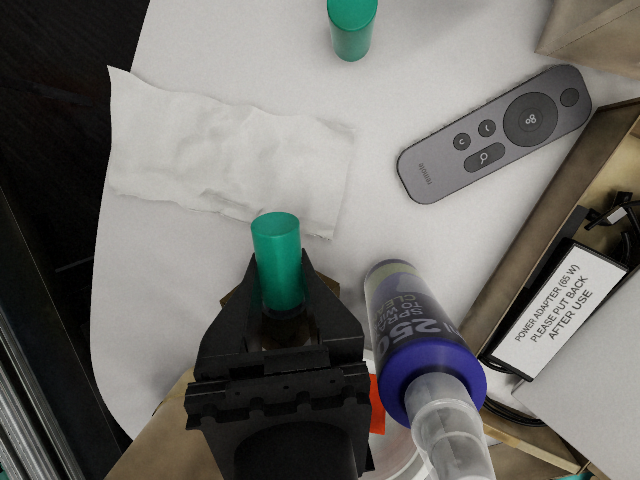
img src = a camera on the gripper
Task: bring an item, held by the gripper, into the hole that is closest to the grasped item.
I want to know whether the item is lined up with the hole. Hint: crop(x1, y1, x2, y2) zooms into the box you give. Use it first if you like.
crop(200, 220, 360, 380)
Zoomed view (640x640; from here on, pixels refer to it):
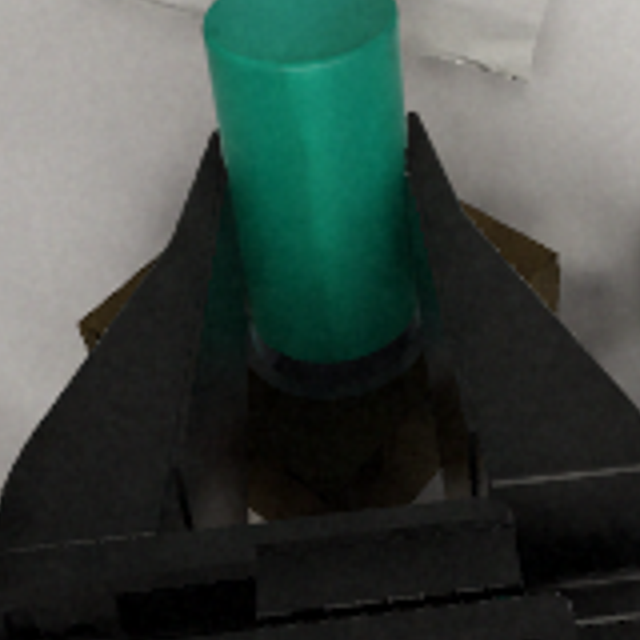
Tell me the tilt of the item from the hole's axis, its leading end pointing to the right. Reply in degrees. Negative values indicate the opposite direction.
-1.4
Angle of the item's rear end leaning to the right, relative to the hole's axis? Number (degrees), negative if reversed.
1.4
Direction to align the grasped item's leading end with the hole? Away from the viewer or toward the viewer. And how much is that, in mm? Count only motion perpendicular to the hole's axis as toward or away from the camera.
0 mm
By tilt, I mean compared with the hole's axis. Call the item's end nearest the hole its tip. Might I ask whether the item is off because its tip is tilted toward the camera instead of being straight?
Yes
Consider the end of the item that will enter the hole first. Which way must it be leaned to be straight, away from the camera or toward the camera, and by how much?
Away from the camera, 8.1°
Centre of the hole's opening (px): [335, 314]
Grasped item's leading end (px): [334, 303]
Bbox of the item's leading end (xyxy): [250, 248, 418, 365]
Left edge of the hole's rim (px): [250, 329]
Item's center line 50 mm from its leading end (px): [305, 66]
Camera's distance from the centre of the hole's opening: 23.6 cm
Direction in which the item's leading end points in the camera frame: [0.03, 0.83, 0.56]
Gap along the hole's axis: 4 mm
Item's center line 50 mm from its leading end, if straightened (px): [302, 95]
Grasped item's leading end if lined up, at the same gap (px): [333, 301]
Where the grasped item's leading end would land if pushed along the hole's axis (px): [336, 316]
